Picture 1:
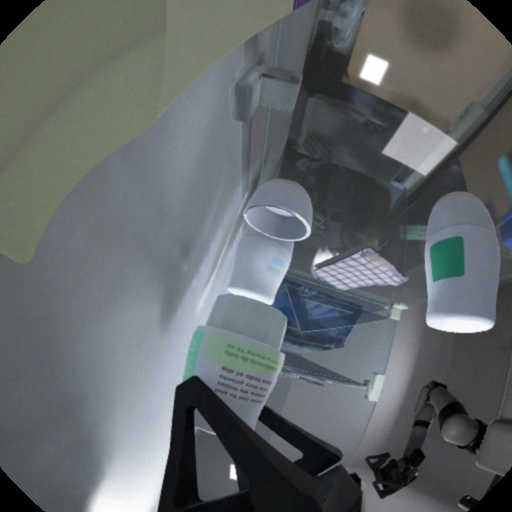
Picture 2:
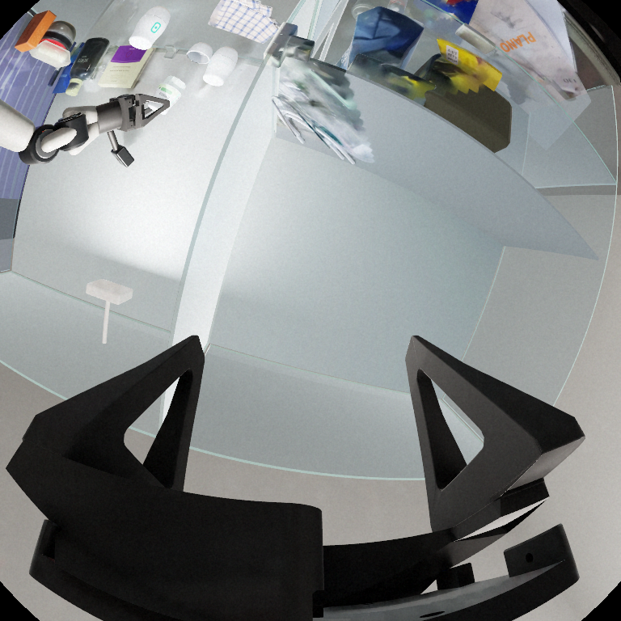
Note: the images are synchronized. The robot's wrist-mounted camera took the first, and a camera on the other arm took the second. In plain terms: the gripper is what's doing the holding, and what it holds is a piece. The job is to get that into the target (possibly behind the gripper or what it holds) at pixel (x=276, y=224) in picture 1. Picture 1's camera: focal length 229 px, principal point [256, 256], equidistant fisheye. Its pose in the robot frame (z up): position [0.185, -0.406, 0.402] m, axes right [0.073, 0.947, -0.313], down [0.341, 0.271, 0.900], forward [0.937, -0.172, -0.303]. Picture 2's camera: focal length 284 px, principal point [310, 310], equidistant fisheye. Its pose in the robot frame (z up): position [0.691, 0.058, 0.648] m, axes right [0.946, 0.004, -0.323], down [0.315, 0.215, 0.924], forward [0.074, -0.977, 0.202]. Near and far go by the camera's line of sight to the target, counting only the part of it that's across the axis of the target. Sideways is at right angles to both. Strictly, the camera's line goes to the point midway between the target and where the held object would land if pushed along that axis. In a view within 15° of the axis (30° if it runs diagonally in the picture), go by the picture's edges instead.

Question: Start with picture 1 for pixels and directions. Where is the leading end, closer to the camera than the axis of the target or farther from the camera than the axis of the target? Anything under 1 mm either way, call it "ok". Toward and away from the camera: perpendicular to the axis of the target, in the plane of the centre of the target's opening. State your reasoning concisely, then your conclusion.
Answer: Picture 1: leading end at [251, 310], target at [276, 224]
Picture 2: leading end at [176, 81], target at [197, 57]
Let g be the gap along the axis, d the offset away from picture 1's camera, and s the offset to the right in picture 1
s ≈ 2.4 mm
In picture 1 it looks 54.0 mm out along the axis: 0.89 g + 0.45 d = 54.0
In picture 2 it looks -15.1 mm across the axis (right is positive): 0.88 d - 0.48 s = -15.1
Solving: g = 68.7 mm, d = -15.8 mm
Final answer: Closer
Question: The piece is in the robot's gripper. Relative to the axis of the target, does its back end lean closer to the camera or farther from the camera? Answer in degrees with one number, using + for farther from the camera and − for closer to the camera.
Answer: -12
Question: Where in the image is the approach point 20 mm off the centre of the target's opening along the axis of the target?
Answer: [268, 247]
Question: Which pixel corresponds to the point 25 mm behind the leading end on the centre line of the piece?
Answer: [238, 349]
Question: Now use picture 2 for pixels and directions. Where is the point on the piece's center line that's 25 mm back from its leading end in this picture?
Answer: [169, 91]
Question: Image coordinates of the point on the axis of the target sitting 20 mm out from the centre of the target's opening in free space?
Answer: [193, 64]
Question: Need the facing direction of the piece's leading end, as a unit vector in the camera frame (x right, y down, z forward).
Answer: [0.51, -0.84, -0.16]
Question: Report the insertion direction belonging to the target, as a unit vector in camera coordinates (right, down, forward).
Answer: [0.32, -0.92, -0.20]
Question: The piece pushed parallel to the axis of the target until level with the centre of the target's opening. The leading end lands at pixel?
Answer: [191, 56]
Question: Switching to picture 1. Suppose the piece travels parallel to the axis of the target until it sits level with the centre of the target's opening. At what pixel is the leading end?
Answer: [282, 216]
